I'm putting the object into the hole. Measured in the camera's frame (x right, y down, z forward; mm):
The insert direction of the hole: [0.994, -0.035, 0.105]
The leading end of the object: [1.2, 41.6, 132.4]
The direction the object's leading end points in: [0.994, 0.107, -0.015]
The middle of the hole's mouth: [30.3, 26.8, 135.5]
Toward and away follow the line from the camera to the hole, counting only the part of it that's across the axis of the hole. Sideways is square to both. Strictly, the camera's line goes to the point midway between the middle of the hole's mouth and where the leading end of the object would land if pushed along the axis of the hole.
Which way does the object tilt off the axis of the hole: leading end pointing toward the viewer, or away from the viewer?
Toward
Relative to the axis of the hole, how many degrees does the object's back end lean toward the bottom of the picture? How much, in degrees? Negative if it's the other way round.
-10
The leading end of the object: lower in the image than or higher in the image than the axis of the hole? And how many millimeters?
13.3 mm lower
